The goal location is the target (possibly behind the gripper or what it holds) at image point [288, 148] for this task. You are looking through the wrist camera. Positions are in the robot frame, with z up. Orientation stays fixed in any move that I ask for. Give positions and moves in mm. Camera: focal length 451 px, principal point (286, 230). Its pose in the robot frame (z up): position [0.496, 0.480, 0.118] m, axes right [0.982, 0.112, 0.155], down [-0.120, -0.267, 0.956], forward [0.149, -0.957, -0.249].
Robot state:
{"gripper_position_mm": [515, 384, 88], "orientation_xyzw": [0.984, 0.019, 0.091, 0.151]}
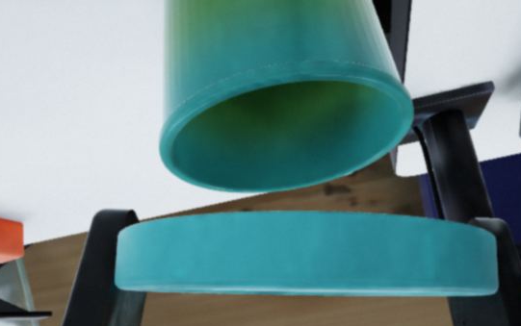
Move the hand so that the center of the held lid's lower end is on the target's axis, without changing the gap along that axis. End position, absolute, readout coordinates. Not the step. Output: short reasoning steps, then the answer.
Now at [515, 384, 88]
Move by [4, -20, 0]
x: 515 + 4 = 519
y: 384 - 20 = 364
z: 88 + 0 = 88
Final answer: [519, 364, 88]
